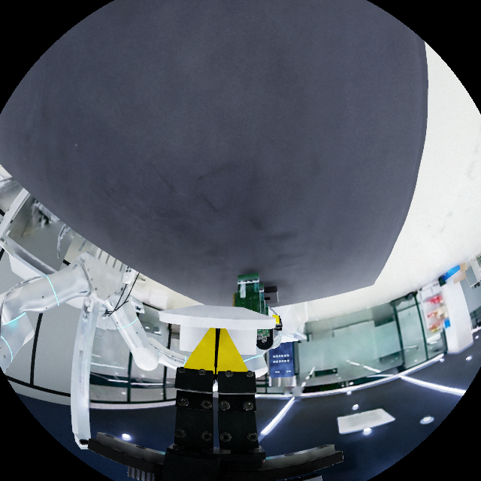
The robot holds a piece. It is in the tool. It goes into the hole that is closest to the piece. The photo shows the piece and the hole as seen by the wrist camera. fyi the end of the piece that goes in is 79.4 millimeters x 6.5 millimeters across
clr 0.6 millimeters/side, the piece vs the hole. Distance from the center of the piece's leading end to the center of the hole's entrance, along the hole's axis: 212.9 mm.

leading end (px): (220, 307)
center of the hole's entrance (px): (256, 299)
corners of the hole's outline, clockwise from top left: (242, 299), (269, 296), (270, 299), (242, 302)
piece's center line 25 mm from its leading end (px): (220, 308)
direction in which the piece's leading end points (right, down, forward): [-0.09, 0.31, 0.95]
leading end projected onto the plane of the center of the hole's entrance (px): (246, 299)
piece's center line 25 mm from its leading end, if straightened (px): (215, 309)
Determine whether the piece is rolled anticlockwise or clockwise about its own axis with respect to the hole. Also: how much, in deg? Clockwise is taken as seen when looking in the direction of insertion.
7.4 degrees clockwise
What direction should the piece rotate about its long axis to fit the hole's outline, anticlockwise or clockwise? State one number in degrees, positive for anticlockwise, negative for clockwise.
7.4
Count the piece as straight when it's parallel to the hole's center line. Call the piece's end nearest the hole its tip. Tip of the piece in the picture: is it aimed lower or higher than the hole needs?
lower
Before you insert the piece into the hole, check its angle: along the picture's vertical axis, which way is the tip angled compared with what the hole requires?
Down
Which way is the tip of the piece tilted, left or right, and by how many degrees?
Left, 19.6 degrees
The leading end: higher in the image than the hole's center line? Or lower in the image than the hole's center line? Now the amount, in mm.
Hard to tell from this view: somewhere between 3.0 mm higher and 10.0 mm lower. I'd look again from closer, or from another side.
